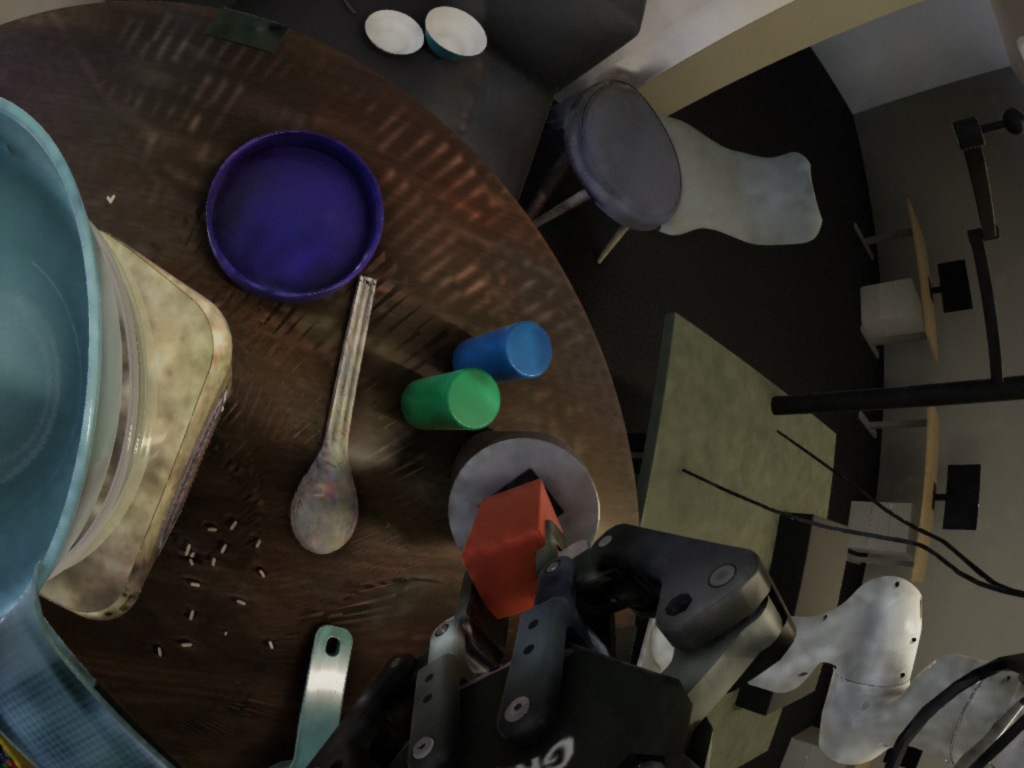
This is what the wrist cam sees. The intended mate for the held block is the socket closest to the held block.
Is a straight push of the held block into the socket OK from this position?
No. Swing the held block's rear end 7.5 deg toward the top of the picture, pivoting on its leading end. Roll it 15.1 deg counterclockwise, as seen from its rear end. Then slide it straight in.

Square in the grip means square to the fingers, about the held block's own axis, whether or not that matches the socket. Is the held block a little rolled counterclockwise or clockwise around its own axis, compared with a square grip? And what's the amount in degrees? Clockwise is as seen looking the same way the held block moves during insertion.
14.3 deg clockwise
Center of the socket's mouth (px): [523, 514]
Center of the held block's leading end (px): [522, 516]
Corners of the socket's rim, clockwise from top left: [475, 506], [530, 467], [571, 521], [516, 558]
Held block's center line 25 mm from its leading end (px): [519, 538]
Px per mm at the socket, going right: 2.1
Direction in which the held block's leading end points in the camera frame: [0.07, -0.11, 0.99]

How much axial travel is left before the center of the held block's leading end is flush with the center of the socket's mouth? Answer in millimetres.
Unclear when looking along the axis: about 0 to 24 mm. A look from the side would settle it.
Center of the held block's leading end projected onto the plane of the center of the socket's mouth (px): [523, 514]
